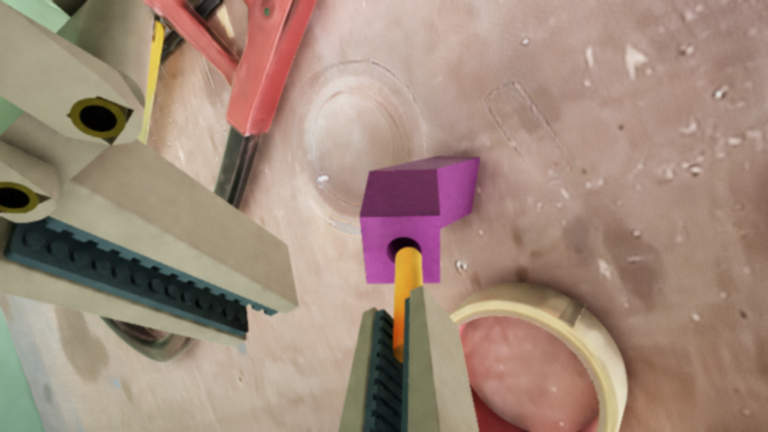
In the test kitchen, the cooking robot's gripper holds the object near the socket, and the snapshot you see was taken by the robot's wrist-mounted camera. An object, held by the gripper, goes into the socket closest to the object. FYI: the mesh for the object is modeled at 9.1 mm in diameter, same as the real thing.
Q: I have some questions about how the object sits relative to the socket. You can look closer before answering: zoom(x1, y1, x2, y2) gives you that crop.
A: zoom(350, 170, 480, 300)
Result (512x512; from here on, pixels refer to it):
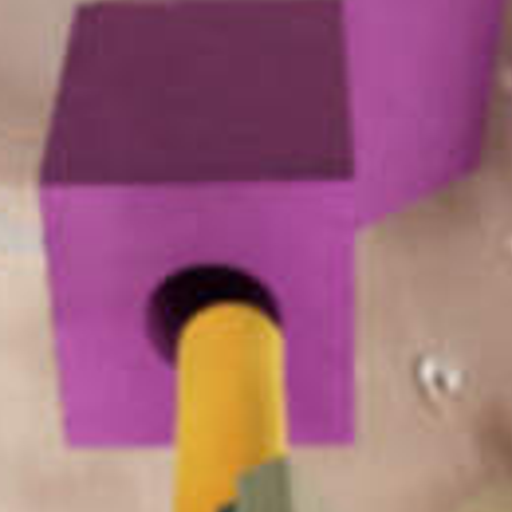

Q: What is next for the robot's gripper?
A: Tilt the object's back end 4° to the near side, pivoting on its leading end. Move the object 1.7 mm left and 3.0 mm to the far side. Then slide it straight in.
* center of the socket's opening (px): x=212, y=321
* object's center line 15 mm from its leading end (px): x=231, y=442
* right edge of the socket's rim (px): x=281, y=325
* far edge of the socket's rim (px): x=210, y=377
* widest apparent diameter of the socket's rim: 139 px
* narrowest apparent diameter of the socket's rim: 113 px
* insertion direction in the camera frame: [0.07, -0.51, 0.86]
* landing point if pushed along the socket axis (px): x=231, y=296
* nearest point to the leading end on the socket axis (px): x=210, y=353
